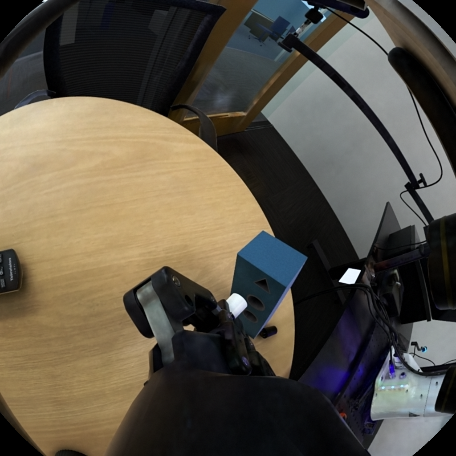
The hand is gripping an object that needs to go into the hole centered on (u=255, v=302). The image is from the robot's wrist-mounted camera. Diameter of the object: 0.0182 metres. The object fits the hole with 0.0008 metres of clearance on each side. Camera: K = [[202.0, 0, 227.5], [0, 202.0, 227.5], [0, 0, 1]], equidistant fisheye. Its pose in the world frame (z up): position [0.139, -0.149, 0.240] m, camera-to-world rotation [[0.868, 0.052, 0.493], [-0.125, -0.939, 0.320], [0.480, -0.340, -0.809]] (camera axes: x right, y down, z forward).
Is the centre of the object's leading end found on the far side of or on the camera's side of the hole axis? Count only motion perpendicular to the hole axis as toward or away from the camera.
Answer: Camera's side
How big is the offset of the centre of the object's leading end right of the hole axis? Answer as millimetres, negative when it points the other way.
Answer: -13.4
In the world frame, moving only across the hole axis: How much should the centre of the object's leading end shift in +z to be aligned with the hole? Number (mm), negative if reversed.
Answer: -1.5
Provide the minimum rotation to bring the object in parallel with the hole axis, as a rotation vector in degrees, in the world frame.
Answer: [0, 1, 0]
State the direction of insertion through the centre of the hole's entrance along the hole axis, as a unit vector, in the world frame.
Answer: [0.83, 0.56, 0.00]
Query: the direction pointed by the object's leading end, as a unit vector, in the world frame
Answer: [0.83, 0.56, 0.02]
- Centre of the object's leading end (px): (239, 300)
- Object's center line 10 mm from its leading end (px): (233, 307)
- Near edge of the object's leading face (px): (242, 296)
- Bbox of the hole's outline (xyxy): [247, 295, 263, 309]
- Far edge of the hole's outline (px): (252, 305)
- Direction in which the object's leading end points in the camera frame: [0.66, -0.49, 0.58]
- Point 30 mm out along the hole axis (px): (236, 323)
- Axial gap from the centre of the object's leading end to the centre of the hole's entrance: 12.6 mm
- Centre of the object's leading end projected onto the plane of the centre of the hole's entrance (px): (247, 291)
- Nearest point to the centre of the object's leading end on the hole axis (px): (248, 311)
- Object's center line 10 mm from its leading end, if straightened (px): (233, 307)
